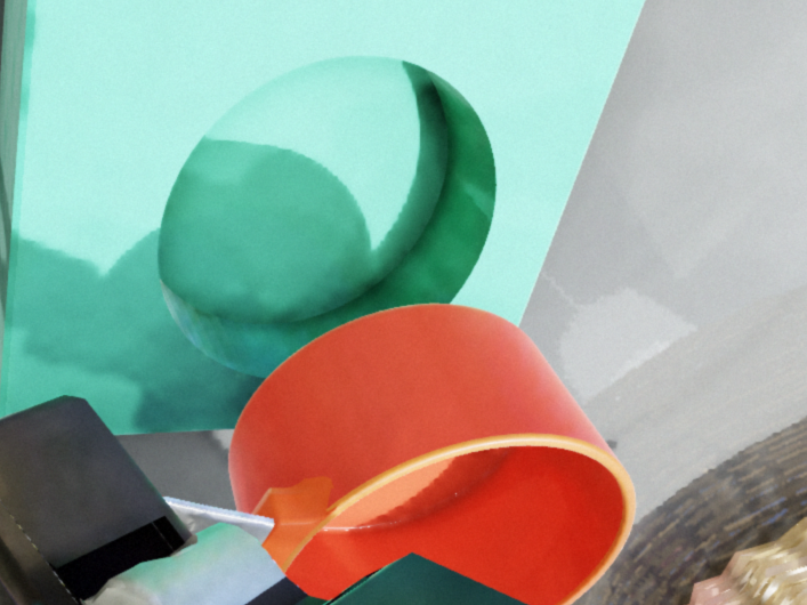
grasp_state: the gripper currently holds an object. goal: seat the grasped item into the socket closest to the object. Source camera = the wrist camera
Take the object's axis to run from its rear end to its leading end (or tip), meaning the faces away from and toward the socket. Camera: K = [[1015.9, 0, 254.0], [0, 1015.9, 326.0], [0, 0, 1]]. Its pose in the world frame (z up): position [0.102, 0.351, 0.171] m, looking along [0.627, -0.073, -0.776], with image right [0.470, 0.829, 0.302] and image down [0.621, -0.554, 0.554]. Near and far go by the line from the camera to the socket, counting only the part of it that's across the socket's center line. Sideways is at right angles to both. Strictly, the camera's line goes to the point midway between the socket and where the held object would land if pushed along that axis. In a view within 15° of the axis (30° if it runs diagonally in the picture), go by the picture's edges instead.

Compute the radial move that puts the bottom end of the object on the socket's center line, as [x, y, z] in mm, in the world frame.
[-27.0, 11.0, 0.0]

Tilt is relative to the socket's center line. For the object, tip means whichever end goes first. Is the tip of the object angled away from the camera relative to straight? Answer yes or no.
no

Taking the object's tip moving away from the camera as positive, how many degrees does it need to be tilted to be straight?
4.2°

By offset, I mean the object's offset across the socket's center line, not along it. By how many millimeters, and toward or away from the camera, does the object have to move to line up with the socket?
26.8 mm toward the camera.

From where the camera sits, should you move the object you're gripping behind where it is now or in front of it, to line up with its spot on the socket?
In front

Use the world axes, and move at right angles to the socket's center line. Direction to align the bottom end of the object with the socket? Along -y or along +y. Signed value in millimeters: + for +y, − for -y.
11.0

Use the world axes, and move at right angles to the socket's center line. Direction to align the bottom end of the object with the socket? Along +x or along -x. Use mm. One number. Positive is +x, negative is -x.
-27.0

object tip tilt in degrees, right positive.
7.5

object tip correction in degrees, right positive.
-7.5
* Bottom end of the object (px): [386, 422]
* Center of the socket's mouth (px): [334, 233]
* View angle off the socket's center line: 37.2°
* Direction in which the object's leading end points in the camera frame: [-0.23, -0.67, 0.71]
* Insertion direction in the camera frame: [-0.30, -0.55, 0.78]
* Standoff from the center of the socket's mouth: 19.9 mm
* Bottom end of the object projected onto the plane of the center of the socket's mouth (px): [345, 358]
